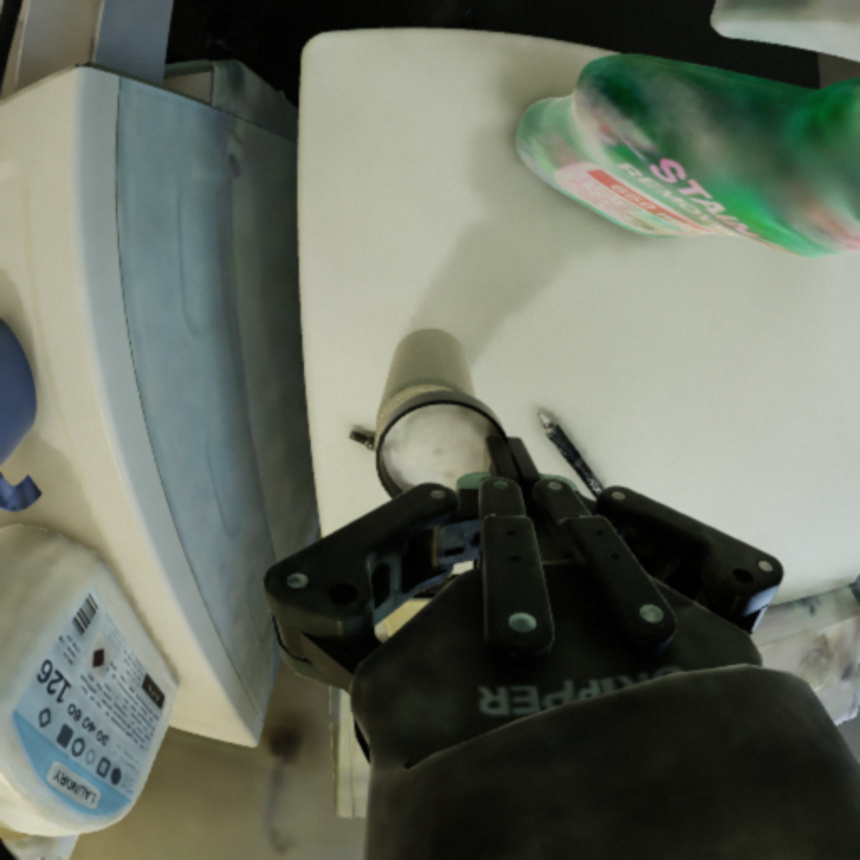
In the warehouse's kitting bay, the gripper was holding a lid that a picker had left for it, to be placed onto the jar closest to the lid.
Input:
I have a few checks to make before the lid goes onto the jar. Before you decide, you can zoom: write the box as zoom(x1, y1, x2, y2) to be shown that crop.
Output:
zoom(250, 270, 520, 540)
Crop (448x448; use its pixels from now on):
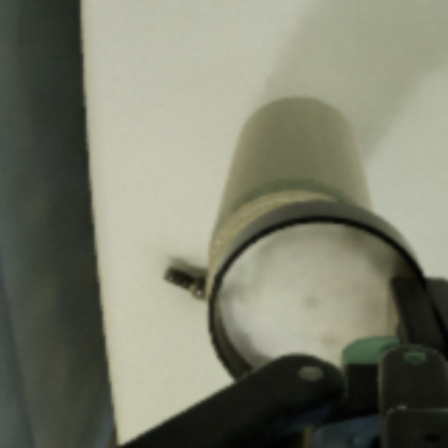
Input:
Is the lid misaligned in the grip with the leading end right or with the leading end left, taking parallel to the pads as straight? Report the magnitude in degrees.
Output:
right, 0.1 degrees
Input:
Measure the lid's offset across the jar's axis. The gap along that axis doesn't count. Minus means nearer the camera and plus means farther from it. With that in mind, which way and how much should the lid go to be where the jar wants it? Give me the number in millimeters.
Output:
+2 mm
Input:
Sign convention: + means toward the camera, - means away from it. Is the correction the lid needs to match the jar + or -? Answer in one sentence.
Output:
The correction is -.
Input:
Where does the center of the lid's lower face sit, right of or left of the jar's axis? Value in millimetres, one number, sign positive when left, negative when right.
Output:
-6
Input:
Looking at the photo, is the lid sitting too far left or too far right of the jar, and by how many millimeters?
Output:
Too far right, 6 mm
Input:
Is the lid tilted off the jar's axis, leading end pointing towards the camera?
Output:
no
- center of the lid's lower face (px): (319, 298)
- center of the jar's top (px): (294, 299)
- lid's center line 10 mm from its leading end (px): (320, 317)
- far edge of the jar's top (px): (296, 372)
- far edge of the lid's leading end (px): (320, 390)
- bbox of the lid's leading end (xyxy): [213, 198, 424, 388]
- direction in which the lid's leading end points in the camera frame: [0.00, -0.38, 0.93]
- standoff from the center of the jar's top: 3 mm
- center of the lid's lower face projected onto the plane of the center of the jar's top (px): (319, 292)
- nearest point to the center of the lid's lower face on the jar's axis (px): (294, 305)
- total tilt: 5.8 degrees
